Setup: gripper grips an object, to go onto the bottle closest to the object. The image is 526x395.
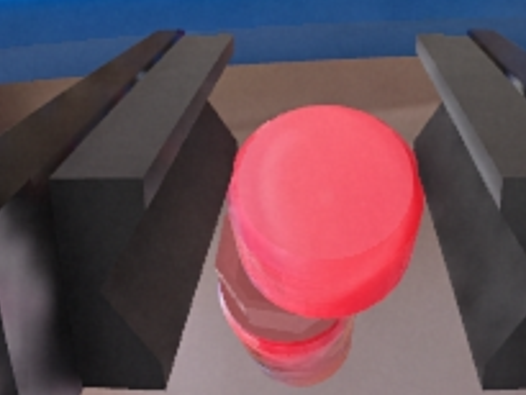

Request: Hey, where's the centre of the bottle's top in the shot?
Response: [281, 249]
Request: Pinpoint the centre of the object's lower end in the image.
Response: [325, 235]
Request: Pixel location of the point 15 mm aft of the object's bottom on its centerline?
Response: [325, 192]
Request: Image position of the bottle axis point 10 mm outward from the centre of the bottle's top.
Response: [277, 232]
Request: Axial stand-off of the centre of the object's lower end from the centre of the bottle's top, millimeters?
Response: 8 mm
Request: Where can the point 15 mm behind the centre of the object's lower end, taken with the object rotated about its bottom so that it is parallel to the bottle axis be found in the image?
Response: [325, 205]
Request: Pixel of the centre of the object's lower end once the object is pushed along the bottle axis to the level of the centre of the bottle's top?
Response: [325, 249]
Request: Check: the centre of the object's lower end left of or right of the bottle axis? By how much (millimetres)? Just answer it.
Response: 8 mm right
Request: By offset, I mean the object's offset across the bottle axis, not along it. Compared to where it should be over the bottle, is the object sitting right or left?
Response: right
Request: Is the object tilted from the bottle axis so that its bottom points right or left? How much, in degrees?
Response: 1 degree left
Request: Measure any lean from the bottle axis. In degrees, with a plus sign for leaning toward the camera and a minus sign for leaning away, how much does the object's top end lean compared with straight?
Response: -7°
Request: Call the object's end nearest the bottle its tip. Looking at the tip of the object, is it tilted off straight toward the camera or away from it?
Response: Toward
